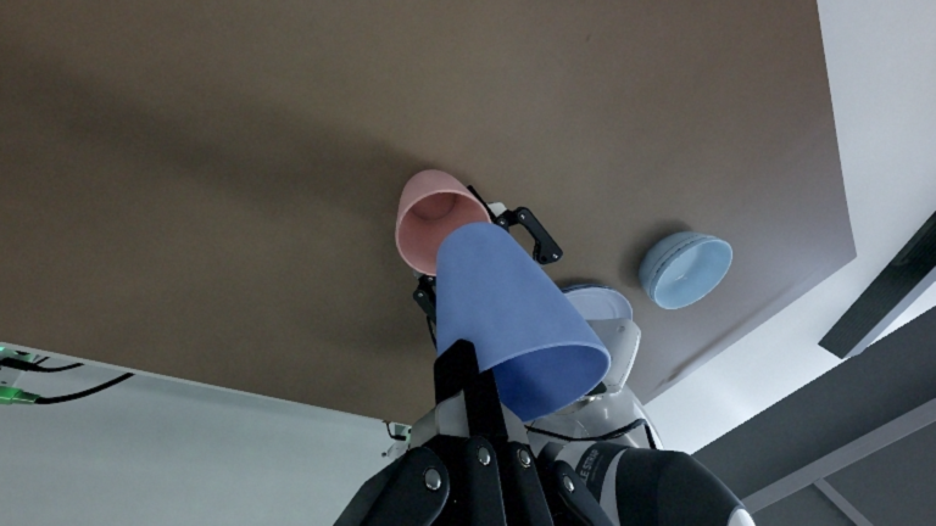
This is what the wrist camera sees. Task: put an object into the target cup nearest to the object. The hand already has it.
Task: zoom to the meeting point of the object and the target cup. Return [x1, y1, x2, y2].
[270, 70, 630, 430]
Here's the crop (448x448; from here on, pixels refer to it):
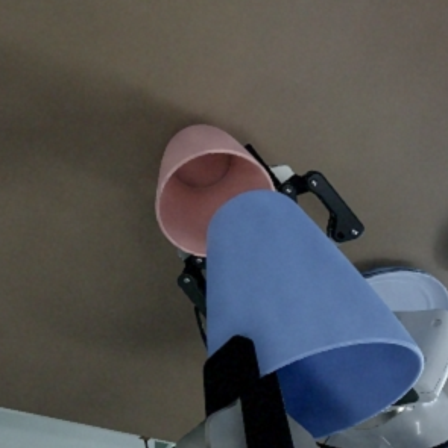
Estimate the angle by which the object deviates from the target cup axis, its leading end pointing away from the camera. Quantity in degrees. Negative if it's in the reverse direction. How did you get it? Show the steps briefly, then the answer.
Leading end at (253, 227)
50 mm back along its center line: (278, 291)
If it were straight, that would be at (279, 279)
The difference has a component of 11.2 px away from the camera
At about 1.5 px/mm, that's 11.2 / 1.5 = 7.5 mm
Its back end leans asin(7.5 / 50) = 9° that way, so its leading end points towards the camera
Answer: -9
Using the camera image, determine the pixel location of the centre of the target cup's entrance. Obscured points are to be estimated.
(217, 208)
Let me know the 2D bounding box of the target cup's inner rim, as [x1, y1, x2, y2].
[159, 153, 271, 255]
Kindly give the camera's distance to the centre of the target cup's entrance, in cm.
23.9 cm
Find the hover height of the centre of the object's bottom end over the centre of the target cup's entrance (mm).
31.6 mm
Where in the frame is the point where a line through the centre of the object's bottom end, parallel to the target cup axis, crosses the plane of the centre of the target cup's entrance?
(242, 203)
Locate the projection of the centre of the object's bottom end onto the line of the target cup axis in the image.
(226, 232)
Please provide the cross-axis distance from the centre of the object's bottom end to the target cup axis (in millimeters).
16.5 mm
